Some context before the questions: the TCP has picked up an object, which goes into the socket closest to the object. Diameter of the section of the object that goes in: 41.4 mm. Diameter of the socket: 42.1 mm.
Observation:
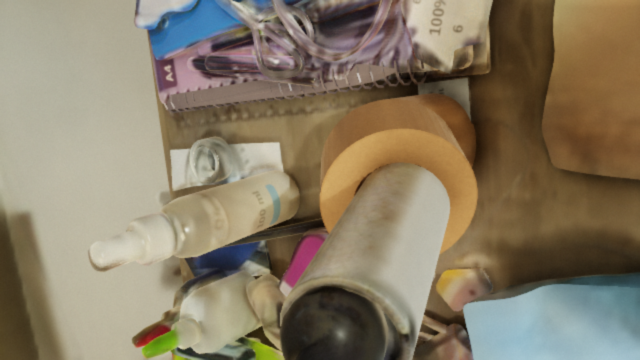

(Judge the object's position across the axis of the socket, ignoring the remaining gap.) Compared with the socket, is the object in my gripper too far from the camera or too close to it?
It's too close to the camera.
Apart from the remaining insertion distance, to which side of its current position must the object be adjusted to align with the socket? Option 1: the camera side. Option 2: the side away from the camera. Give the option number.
2
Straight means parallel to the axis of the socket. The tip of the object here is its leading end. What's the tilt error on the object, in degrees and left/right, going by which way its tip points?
15° right
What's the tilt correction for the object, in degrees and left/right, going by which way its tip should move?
15° left
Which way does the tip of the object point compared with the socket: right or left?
Right
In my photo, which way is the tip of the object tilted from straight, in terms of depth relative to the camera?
Away from the camera
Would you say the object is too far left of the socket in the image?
No
